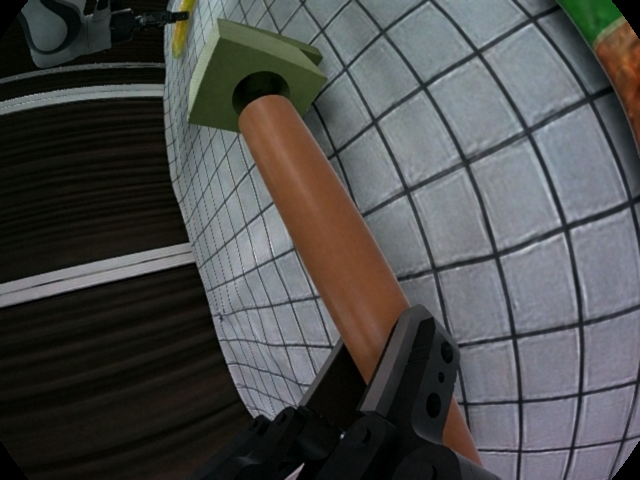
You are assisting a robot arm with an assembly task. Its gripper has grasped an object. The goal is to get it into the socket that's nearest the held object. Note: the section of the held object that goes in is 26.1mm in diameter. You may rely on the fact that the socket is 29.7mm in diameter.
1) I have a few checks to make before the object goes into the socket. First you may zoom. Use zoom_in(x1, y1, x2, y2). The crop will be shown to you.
zoom_in(80, 0, 400, 320)
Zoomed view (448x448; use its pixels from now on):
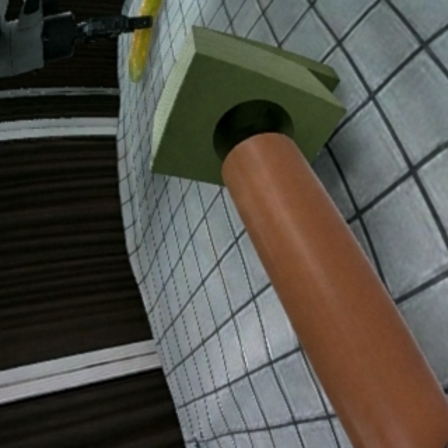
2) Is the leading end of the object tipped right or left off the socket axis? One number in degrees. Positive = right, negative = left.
-5
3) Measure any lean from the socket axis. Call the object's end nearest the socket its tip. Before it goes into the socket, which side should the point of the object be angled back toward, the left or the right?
It should be angled back toward the right.
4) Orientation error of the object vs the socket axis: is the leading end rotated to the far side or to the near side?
Near side
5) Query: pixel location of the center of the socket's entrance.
(253, 136)
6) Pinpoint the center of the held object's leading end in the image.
(259, 162)
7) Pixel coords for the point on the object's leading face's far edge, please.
(267, 185)
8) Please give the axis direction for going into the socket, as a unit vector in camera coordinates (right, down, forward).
[-0.34, -0.82, 0.46]
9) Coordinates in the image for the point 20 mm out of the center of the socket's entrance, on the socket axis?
(264, 163)
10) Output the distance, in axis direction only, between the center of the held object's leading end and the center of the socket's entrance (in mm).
17.5
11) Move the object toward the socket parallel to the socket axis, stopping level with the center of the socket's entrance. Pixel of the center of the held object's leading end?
(250, 138)
